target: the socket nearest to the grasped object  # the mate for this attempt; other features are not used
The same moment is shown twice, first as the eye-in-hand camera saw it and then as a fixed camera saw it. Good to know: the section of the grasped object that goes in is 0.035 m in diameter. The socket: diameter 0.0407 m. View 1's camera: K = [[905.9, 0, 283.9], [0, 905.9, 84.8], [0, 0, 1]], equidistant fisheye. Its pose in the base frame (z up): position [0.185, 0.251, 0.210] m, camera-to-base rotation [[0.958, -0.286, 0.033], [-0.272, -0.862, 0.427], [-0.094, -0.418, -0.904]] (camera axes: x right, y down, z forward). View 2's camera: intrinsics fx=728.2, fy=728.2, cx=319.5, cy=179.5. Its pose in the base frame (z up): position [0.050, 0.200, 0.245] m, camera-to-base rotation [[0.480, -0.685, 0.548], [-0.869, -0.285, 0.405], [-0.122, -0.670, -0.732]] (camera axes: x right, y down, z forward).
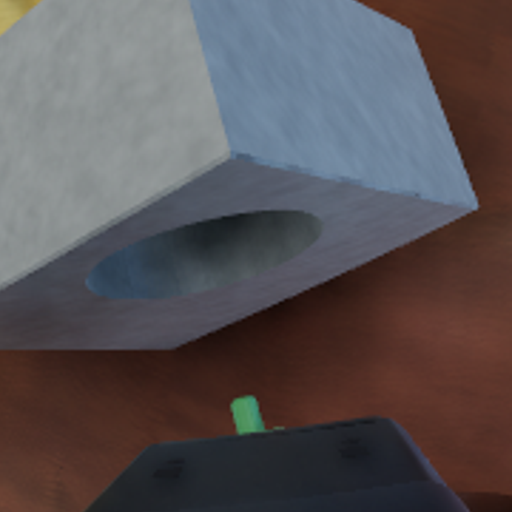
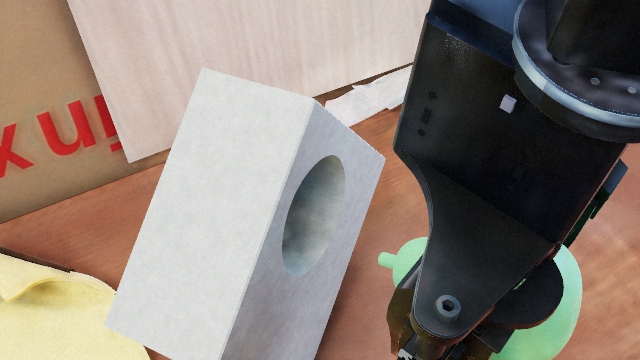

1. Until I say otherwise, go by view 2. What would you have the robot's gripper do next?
Tilt the grasped object's tail end 4° down in the image and 5° farther from the camera, pivoting on its leading end. Move the grasped object 5.6 mm up in the image and 6.6 mm closer to the camera. Then push it straight in.
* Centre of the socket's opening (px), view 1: (205, 259)
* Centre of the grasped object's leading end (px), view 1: (242, 398)
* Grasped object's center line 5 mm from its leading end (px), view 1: (249, 426)
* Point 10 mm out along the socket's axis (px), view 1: (221, 316)
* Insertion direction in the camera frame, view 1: [-0.27, -0.86, 0.43]
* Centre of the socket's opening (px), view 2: (315, 216)
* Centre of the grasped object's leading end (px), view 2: (379, 258)
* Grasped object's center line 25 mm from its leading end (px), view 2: (454, 279)
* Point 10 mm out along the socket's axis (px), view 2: (343, 225)
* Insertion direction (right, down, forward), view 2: [-0.87, -0.28, 0.41]
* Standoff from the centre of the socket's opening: 22.8 mm
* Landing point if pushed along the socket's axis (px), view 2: (317, 235)
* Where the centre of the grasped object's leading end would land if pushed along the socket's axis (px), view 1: (208, 273)

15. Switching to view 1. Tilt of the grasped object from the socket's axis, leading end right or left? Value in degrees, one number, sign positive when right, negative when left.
0

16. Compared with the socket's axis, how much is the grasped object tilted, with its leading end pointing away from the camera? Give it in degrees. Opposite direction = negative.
6

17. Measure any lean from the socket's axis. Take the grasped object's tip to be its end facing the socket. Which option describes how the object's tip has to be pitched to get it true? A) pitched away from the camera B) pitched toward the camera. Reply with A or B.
B
